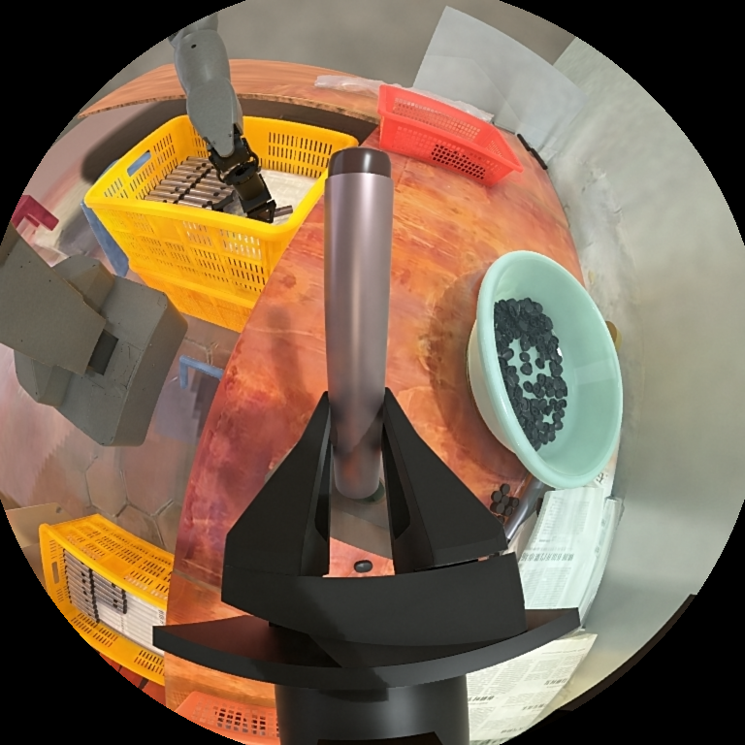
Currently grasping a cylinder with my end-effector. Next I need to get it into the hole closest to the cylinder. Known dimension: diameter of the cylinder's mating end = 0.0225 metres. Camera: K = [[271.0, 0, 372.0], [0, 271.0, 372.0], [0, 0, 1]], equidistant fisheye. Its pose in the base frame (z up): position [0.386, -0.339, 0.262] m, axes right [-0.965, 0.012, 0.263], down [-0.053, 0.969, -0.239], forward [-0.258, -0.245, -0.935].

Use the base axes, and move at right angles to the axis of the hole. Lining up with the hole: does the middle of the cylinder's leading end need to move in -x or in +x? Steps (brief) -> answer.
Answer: Move right ≈ 3.4 mm, along [-0.88, 0.40, 0.26]
Move away from the camera ≈ 6.7 mm, along [-0.44, -0.45, -0.78]
x: 3.4 × -0.88 + 6.7 × -0.44 = -5.9 mm
Answer: -x
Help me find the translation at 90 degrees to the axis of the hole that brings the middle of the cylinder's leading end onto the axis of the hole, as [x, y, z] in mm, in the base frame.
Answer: [-6.0, -1.6, -4.3]
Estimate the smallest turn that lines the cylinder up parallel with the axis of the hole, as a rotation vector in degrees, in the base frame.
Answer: [5, -12, -15]
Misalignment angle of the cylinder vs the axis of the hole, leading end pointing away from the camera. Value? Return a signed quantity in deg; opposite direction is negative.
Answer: 13
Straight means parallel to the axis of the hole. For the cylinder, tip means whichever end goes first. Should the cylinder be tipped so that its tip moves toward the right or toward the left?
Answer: Its tip should move toward the left.
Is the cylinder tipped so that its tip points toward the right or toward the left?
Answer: Its tip points toward the right.
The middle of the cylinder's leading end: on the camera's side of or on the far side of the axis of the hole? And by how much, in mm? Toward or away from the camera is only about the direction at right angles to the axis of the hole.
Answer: 6.7 mm to the camera's side
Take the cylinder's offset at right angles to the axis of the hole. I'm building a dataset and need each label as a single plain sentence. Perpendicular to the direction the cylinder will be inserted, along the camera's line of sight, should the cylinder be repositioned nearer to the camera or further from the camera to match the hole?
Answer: It should be repositioned further from the camera.
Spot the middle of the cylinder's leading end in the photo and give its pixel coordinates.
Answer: [357, 481]
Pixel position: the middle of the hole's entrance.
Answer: [362, 485]
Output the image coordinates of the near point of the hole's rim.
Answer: [356, 499]
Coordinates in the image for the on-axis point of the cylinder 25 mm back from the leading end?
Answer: [356, 447]
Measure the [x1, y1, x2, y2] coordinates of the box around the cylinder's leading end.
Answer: [335, 466, 378, 498]
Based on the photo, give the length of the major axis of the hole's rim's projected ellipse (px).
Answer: 47
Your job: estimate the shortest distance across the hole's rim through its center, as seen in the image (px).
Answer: 29
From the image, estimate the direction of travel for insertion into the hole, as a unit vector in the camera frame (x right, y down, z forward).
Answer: [-0.33, 0.90, 0.28]
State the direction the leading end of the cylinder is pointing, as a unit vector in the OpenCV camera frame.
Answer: [-0.03, 0.89, 0.45]
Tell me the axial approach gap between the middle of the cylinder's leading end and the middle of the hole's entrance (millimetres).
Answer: 6.1
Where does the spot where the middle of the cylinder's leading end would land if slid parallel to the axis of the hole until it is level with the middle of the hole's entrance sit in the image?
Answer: [353, 489]
